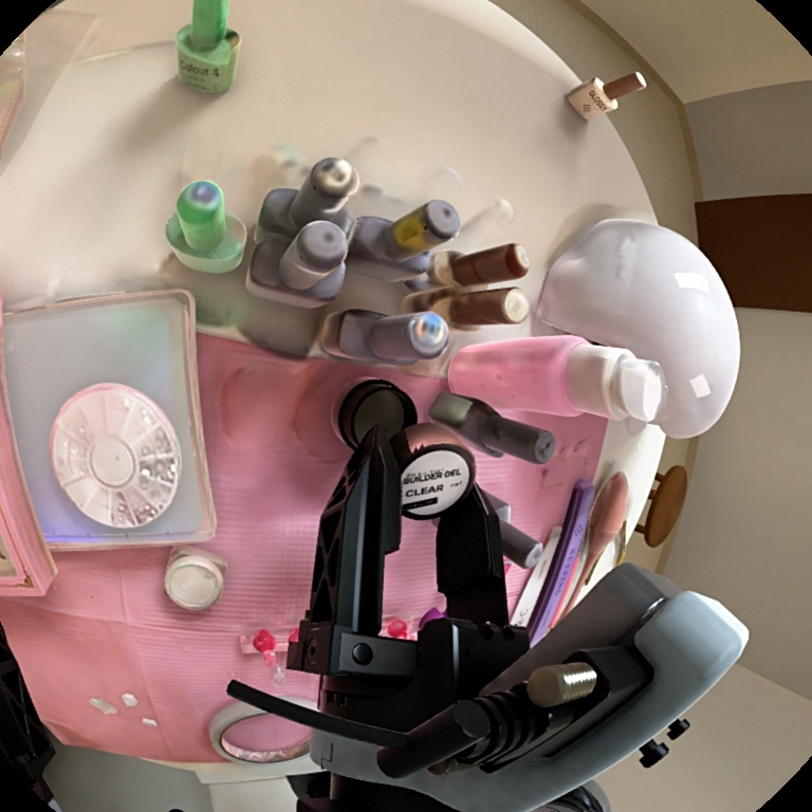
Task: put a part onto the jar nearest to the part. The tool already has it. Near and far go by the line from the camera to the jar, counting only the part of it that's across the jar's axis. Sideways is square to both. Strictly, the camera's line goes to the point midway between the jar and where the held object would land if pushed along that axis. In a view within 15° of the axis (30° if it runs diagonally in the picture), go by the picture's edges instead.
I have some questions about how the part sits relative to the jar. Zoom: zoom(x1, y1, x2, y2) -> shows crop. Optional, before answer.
zoom(270, 290, 490, 510)
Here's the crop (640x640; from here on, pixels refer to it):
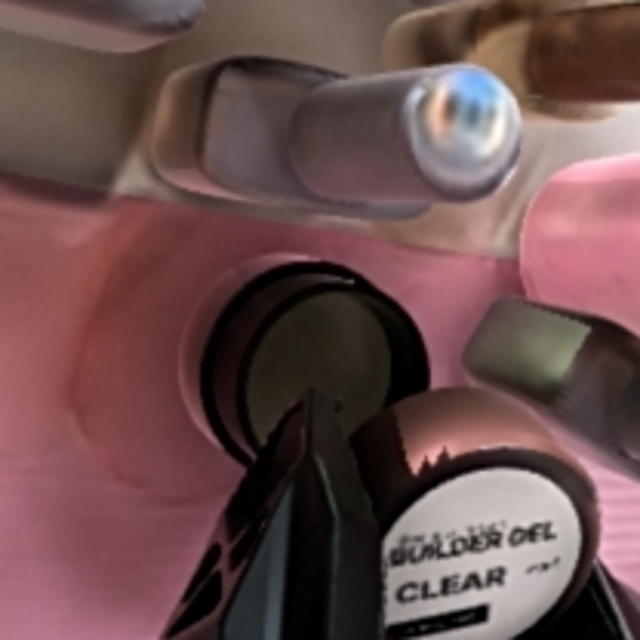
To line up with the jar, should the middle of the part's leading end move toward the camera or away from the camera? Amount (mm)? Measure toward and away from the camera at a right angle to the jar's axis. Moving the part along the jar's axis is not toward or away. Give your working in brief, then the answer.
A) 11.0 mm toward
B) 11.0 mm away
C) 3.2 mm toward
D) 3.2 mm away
Leading end at [439, 504], jar at [338, 388]
Gap along the axis ≈ 22.8 mm
Pushed straight on, it lands at [368, 461]
Its miss has a component of 62.4 px away from the camera
Scale that way ≈ 5.68 px/mm
Offset = 62.4 / 5.68 = 11.0 mm
So: A
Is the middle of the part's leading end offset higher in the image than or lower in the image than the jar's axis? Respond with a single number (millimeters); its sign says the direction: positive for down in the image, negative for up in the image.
7.5
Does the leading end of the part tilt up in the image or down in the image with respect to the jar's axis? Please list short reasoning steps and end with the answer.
Leading end at [439, 504]
10 mm back along its center line: [464, 544]
If it were straight, that would be at [475, 526]
The difference has a component of 20.7 px down in the image
At about 7.6 px/mm, that's 20.7 / 7.6 = 2.7 mm
Its back end leans asin(2.7 / 10) = 16° that way, so its leading end points up in the image
So: up
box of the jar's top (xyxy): [236, 280, 430, 489]
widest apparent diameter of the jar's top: 213 px
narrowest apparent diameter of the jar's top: 190 px
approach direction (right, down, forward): [-0.45, -0.16, 0.88]
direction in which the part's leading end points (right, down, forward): [-0.30, -0.40, 0.87]
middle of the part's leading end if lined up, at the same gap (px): [407, 423]
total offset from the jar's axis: 13.3 mm
